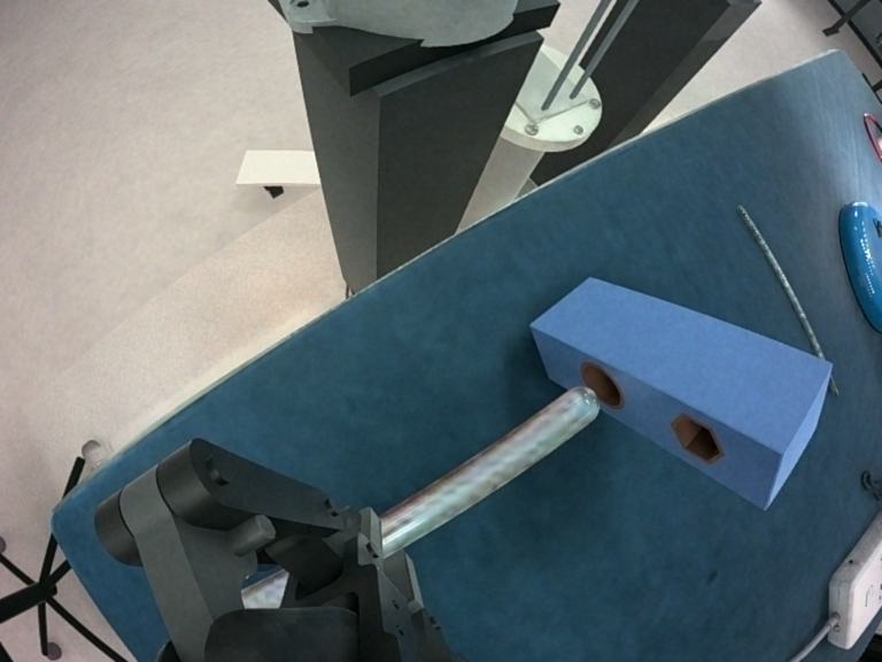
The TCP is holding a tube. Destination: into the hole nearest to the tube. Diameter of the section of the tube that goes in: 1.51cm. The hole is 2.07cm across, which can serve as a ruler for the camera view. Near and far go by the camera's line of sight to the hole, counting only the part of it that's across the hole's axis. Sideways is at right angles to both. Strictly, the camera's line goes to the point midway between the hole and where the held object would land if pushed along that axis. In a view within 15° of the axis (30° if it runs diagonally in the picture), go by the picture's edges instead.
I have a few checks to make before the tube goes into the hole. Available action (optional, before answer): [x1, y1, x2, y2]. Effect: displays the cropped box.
[480, 330, 710, 560]
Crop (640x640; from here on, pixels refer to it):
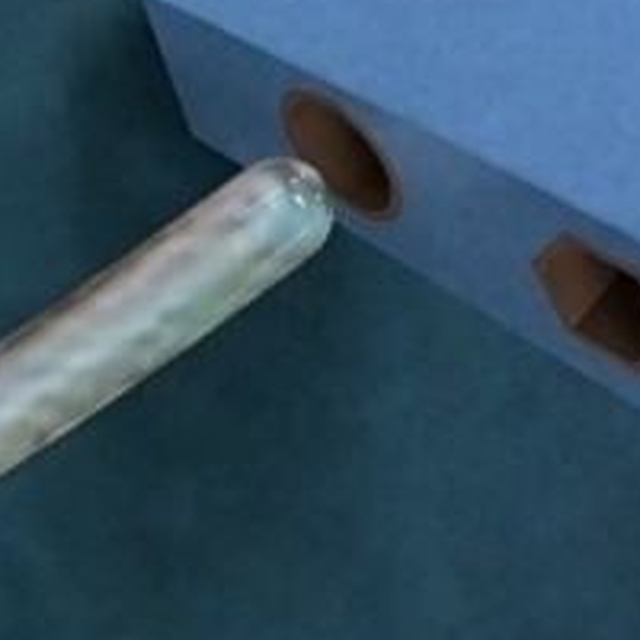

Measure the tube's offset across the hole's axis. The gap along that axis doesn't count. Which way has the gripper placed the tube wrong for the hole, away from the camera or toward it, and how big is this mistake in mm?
Toward the camera, 3 mm.

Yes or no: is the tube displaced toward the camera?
Yes

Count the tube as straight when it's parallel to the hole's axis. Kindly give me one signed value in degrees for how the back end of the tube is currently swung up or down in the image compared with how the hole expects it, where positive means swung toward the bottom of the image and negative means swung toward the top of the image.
-5°

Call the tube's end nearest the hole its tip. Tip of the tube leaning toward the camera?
Yes

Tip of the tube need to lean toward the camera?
No
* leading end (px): (319, 181)
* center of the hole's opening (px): (339, 156)
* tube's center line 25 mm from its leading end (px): (180, 284)
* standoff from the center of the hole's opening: 6 mm
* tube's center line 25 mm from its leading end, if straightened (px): (192, 294)
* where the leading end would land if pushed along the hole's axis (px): (348, 154)
